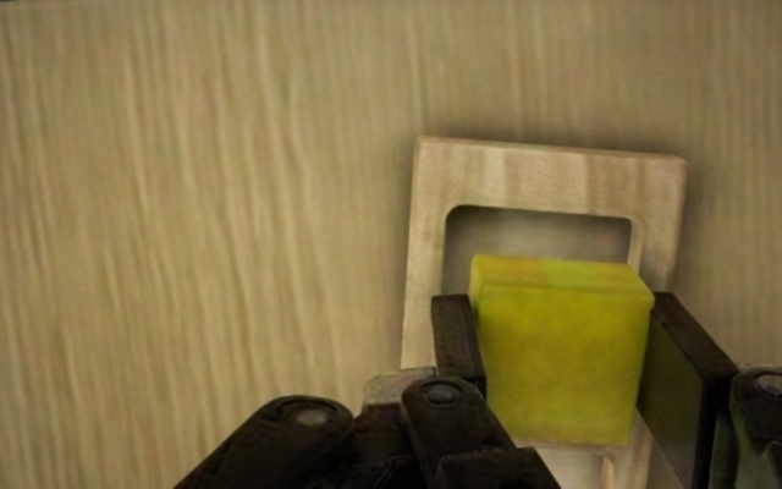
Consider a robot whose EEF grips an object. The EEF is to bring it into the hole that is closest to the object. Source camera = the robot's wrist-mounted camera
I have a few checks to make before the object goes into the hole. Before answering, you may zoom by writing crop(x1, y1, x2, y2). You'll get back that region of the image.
crop(350, 129, 710, 489)
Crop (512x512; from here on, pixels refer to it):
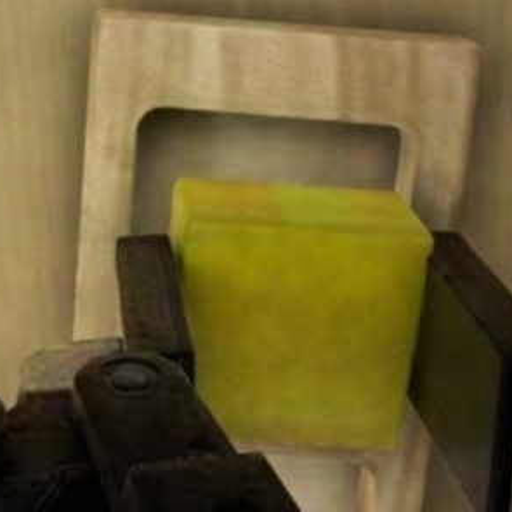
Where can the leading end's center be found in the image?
(273, 285)
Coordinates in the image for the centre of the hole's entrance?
(264, 248)
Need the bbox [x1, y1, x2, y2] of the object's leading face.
[152, 174, 400, 388]
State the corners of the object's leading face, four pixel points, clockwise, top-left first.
(174, 174), (400, 189), (367, 388), (152, 375)
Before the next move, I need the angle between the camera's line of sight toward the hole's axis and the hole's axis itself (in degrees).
16
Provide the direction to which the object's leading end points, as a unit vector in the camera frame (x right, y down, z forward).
[-0.01, -0.32, 0.95]
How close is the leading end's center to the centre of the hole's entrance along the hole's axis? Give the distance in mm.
5.1 mm
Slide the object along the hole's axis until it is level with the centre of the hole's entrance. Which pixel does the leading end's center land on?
(270, 274)
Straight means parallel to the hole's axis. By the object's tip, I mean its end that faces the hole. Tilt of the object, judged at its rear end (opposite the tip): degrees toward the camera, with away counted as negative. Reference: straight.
-9°
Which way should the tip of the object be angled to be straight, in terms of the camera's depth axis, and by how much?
Away from the camera, 9°
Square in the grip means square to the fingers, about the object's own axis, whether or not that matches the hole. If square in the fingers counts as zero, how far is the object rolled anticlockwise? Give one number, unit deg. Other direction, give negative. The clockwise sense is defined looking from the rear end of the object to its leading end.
-5
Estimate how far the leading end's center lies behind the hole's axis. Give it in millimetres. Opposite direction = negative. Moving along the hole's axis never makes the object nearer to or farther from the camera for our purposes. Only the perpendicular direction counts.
4.0
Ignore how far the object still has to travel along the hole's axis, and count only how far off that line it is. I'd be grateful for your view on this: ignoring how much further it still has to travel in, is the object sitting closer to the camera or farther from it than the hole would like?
farther
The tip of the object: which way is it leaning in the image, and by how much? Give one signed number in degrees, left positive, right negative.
2°
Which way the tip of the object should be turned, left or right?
It should be turned to the right.
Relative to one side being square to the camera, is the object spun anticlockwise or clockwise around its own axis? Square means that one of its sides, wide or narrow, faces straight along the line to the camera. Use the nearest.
clockwise
